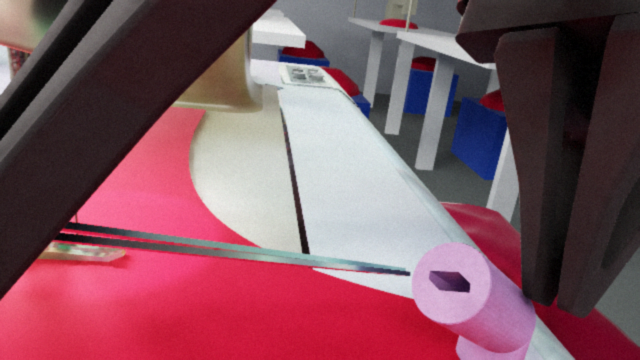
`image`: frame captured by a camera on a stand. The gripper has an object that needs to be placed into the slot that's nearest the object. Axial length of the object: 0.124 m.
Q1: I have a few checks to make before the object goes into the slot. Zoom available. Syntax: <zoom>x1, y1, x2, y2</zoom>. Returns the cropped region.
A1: <zoom>300, 140, 520, 360</zoom>
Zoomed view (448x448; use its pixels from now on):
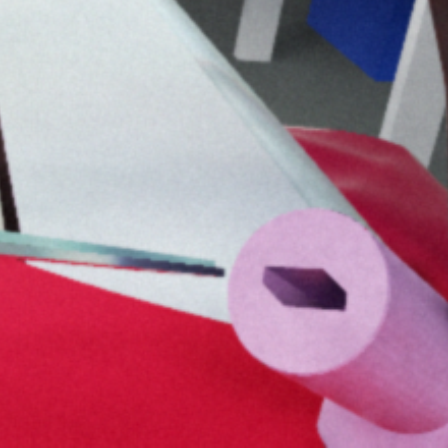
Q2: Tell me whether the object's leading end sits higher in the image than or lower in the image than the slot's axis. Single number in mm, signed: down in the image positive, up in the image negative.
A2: 4
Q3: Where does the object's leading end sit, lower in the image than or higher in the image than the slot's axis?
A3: lower
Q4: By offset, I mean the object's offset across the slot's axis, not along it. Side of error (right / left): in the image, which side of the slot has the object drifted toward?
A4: Left
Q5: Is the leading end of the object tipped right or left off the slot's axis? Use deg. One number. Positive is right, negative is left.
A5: 10
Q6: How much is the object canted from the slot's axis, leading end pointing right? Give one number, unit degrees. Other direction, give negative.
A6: 10
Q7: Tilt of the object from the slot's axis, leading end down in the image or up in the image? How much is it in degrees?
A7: up, 11 degrees
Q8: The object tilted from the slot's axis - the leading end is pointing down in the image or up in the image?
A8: up
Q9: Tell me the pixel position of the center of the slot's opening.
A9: [303, 287]
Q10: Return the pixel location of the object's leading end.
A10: [204, 268]
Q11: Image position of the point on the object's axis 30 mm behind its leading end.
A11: [15, 246]
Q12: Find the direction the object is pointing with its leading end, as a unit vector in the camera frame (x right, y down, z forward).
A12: [0.72, 0.20, 0.66]
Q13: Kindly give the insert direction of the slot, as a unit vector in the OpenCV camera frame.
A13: [0.59, 0.44, 0.68]
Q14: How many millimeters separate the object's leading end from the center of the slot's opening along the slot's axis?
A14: 24 mm
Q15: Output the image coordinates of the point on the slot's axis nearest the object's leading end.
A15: [220, 229]
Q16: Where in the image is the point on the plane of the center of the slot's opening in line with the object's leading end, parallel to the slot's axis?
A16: [289, 322]
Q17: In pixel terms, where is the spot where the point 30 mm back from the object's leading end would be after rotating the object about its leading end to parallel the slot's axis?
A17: [54, 173]
